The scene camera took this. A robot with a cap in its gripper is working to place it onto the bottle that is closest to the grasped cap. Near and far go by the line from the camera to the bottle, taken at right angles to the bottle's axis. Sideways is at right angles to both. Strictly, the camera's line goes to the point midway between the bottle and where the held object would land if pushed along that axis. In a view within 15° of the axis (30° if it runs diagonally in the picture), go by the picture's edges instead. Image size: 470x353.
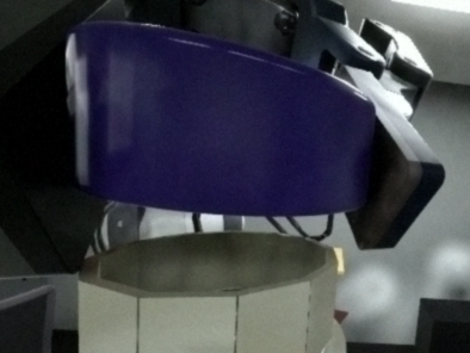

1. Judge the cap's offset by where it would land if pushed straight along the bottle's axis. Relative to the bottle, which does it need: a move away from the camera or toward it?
toward
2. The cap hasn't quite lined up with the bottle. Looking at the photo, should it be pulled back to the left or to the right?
It should be pulled back to the left.
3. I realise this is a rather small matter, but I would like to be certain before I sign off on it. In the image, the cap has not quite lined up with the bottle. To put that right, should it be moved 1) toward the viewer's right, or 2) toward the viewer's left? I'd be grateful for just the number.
2
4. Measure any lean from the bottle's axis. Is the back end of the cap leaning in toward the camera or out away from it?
toward
